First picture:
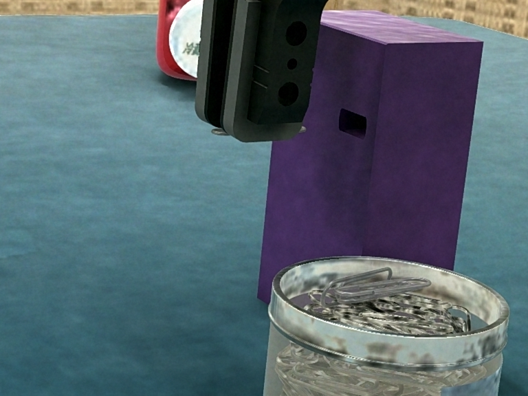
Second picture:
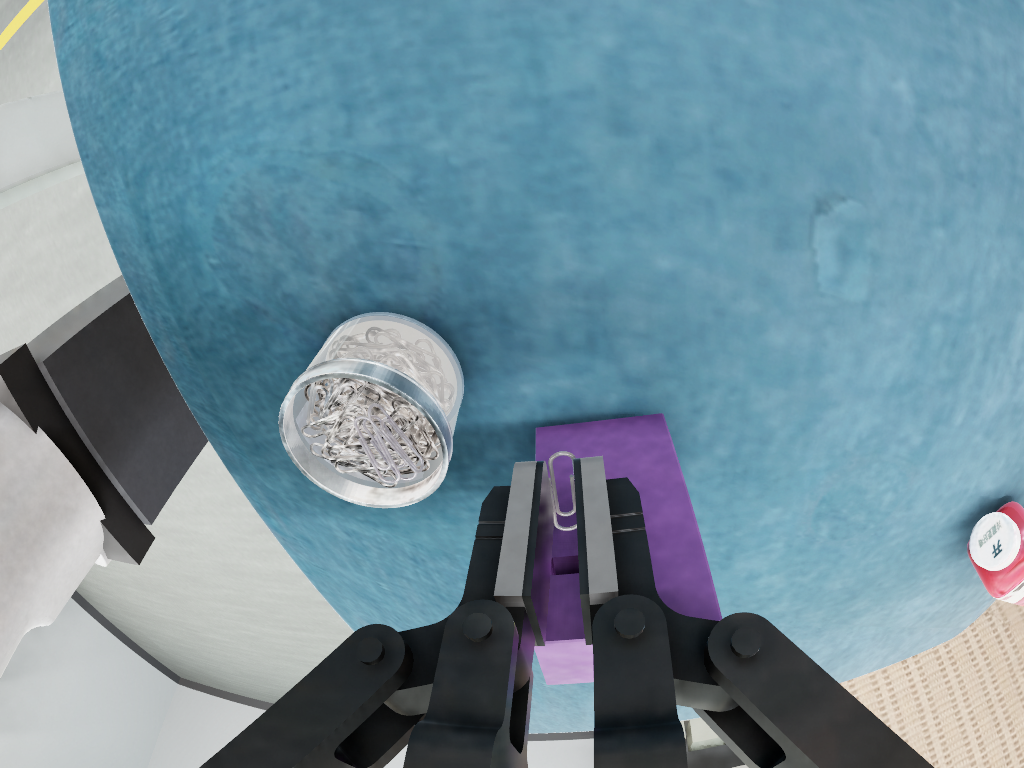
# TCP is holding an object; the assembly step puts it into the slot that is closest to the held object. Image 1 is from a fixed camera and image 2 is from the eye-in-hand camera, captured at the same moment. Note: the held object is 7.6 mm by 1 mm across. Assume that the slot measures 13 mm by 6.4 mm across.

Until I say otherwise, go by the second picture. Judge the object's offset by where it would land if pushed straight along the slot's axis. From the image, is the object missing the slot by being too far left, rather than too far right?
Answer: No
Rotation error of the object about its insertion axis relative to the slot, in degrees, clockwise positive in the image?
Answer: -3
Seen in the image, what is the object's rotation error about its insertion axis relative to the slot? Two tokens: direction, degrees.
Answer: anticlockwise 3
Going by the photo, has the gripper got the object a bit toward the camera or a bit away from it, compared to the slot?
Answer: A bit away from the camera, 0.6 mm.
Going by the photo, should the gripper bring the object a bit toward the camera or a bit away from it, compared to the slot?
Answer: A bit toward the camera, 0.6 mm.
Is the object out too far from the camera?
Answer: Yes
